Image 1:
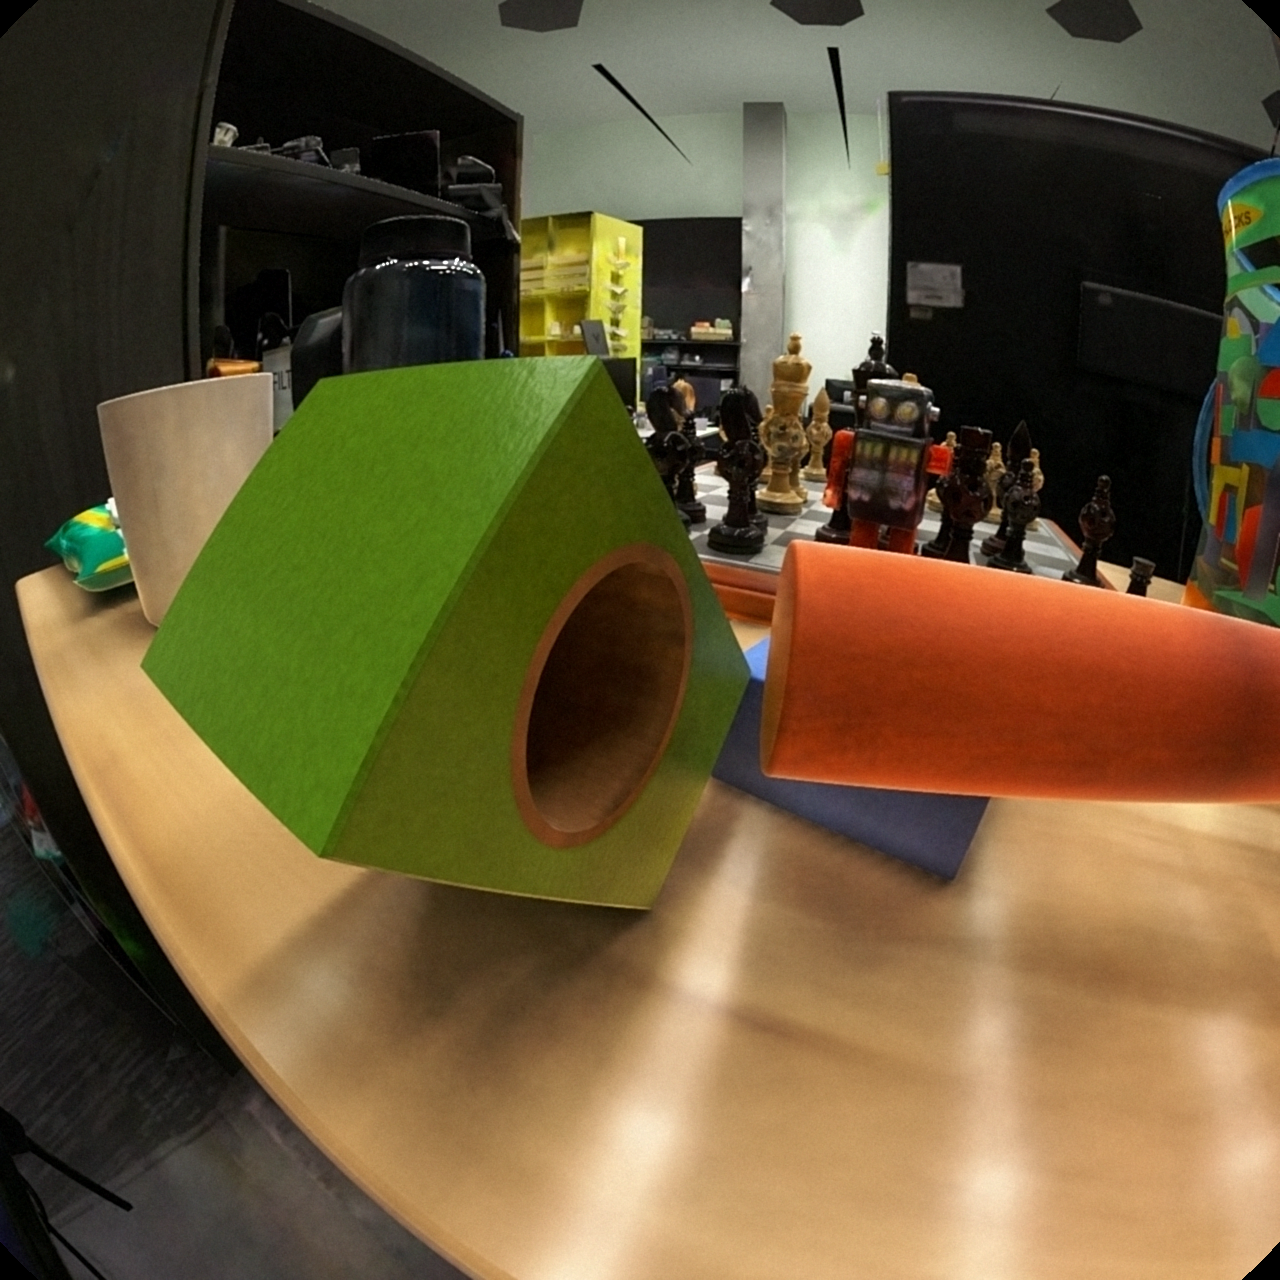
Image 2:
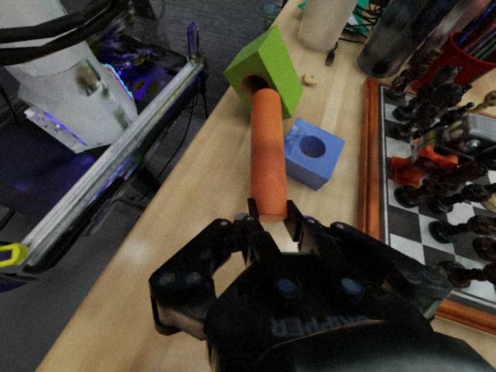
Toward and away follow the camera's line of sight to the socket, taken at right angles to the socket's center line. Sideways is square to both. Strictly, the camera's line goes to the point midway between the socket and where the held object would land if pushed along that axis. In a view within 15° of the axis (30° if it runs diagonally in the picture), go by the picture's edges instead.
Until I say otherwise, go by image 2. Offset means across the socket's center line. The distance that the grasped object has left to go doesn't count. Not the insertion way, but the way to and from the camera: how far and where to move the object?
9.3 mm farther from the camera
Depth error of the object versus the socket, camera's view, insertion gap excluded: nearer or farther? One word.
nearer
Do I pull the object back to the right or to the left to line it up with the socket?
left
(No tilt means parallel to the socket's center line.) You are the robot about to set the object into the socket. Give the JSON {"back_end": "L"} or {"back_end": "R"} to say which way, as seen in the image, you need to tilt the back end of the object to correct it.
{"back_end": "L"}
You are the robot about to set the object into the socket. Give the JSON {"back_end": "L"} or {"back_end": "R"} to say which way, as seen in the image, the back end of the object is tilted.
{"back_end": "R"}
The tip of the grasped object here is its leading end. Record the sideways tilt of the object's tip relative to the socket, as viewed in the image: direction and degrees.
Left, 21°
